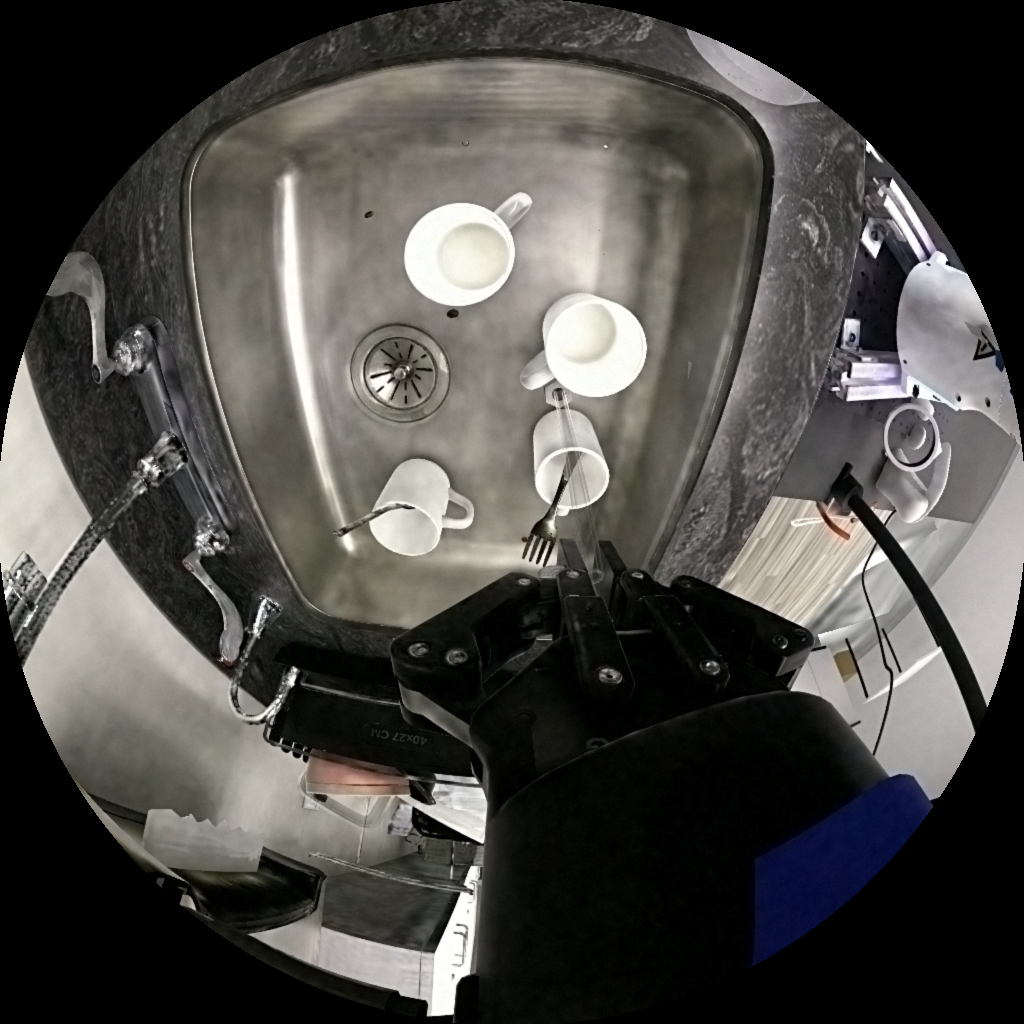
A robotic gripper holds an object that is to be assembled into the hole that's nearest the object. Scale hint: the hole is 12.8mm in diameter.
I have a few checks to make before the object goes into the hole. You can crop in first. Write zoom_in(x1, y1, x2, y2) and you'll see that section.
zoom_in(490, 360, 590, 460)
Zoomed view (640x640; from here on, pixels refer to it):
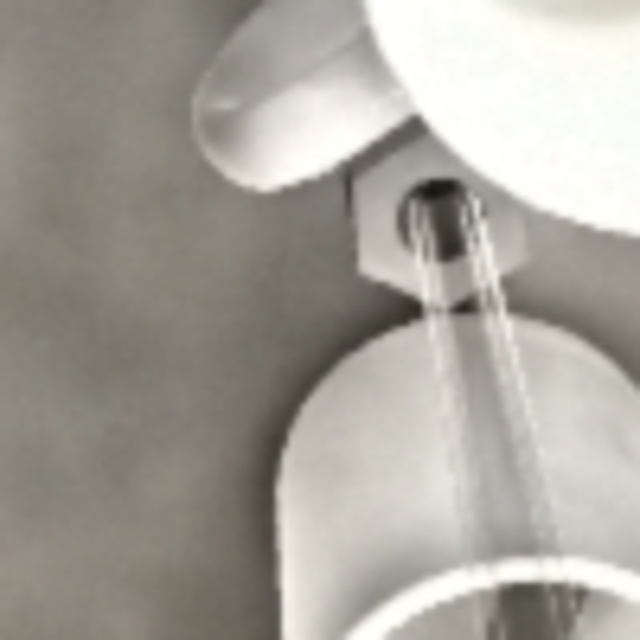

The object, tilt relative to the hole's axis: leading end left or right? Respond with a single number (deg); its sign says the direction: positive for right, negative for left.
1

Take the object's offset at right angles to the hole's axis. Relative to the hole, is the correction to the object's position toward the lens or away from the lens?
Away from the lens

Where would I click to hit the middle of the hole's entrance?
(441, 220)

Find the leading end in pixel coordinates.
(443, 212)

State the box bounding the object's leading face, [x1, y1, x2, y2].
[407, 180, 479, 245]

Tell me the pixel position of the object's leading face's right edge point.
(478, 205)

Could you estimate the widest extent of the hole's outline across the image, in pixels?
90 px

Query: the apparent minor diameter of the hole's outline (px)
82 px

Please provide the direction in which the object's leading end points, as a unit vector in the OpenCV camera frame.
[0.04, -0.65, 0.76]

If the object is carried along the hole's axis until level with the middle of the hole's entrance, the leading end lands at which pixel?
(442, 208)

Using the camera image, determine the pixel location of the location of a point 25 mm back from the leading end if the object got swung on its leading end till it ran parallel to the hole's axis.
(460, 279)
